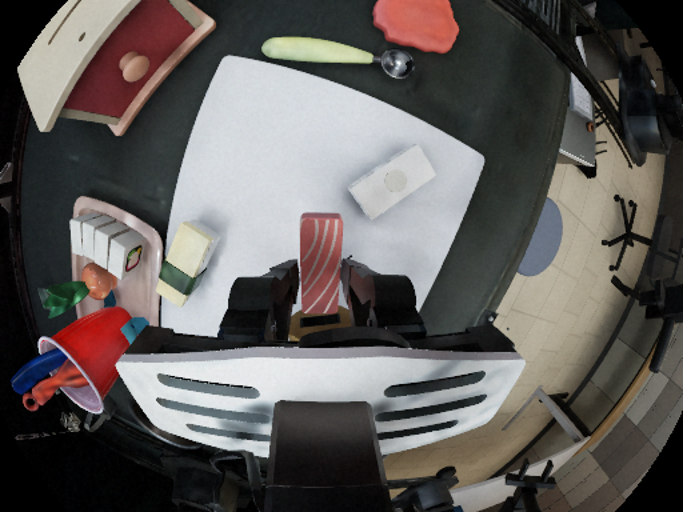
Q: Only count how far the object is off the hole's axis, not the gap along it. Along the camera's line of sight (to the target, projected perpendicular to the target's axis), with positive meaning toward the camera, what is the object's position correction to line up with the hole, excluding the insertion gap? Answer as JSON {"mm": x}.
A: {"mm": -4.9}

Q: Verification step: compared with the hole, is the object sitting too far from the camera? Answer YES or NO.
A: NO

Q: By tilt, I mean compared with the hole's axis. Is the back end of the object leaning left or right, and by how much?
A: Right, 7°

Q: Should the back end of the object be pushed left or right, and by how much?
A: Left, 7°

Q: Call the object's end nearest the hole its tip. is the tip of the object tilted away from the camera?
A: yes

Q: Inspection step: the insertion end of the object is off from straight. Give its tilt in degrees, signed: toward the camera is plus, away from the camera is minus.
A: -12°

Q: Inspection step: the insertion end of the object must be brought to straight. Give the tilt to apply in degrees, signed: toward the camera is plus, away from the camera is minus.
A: 12°
